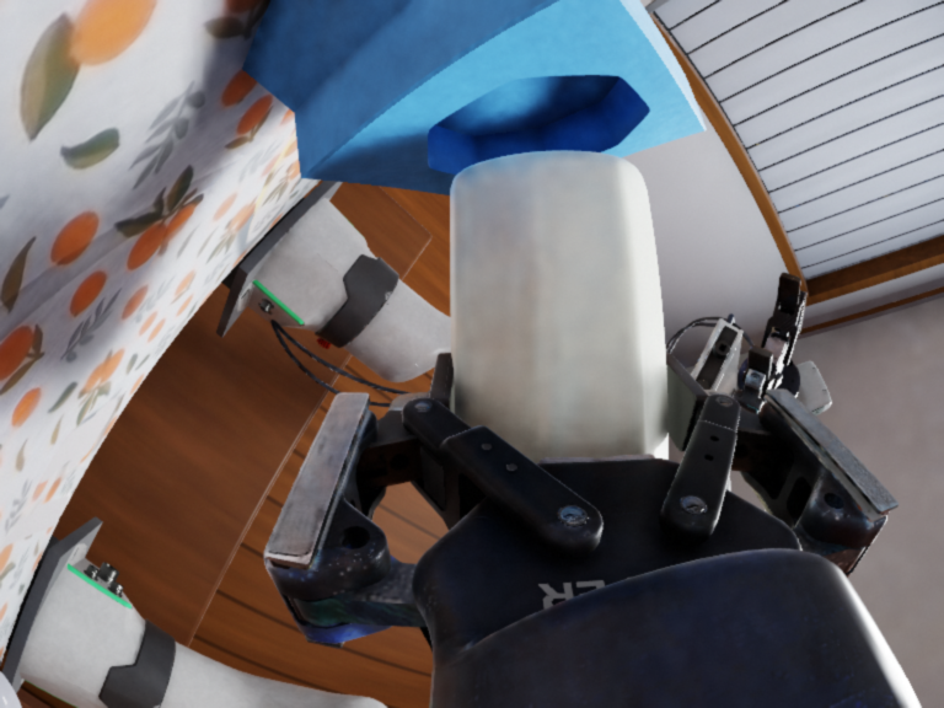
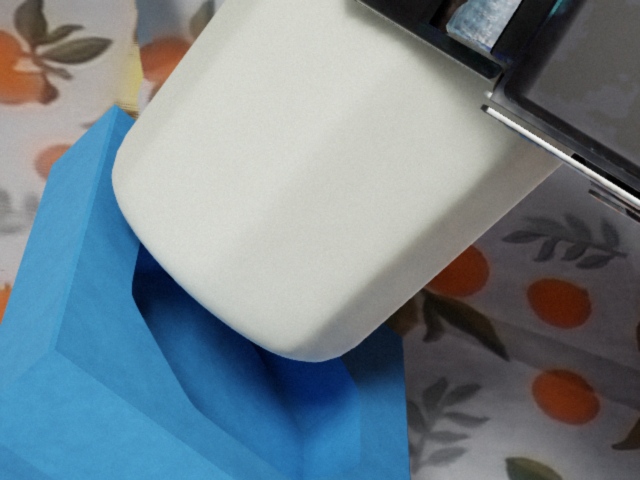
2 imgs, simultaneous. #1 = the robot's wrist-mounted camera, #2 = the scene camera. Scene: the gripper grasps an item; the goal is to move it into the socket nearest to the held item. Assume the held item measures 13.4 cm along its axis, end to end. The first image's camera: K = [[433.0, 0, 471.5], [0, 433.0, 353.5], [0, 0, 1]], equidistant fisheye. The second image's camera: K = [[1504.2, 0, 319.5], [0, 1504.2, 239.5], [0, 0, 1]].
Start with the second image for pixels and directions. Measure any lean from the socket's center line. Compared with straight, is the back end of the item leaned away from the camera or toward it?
Away from the camera
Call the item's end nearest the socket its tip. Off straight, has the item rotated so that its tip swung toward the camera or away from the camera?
Toward the camera
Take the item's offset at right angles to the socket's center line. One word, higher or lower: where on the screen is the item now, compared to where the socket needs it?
higher
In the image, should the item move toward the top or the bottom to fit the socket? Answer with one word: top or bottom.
bottom
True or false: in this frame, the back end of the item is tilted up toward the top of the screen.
True
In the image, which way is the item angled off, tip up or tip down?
Tip down
